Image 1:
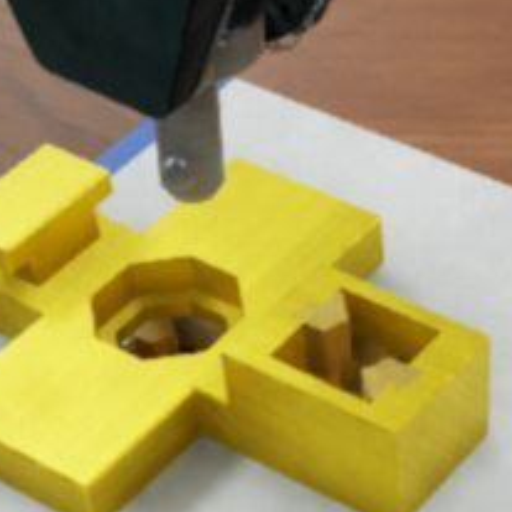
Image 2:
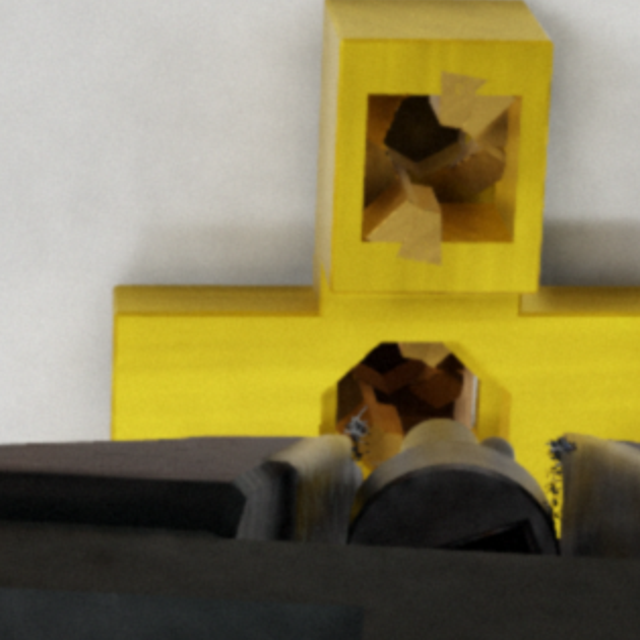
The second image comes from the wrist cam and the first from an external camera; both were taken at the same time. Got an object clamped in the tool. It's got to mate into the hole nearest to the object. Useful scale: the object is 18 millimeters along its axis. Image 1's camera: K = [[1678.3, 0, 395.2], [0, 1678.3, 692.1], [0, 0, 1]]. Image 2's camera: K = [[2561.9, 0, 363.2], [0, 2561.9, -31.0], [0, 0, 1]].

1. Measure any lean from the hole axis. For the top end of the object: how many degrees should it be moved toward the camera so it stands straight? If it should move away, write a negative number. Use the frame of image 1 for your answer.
+4°

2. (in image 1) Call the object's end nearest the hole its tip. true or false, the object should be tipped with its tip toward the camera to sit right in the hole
false

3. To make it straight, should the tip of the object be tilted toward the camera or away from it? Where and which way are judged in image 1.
The tip should be tilted 4° away from the camera.

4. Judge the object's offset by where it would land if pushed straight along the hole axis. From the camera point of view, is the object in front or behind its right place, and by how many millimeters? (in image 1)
In front, 3.7 mm

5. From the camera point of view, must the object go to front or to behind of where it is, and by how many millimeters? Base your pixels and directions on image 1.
To behind, 3.7 mm

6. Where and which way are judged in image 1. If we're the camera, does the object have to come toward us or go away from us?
away from us

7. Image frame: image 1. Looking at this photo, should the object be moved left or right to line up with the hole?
It should be moved left.

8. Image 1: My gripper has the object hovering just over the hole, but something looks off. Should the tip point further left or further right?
Further right.
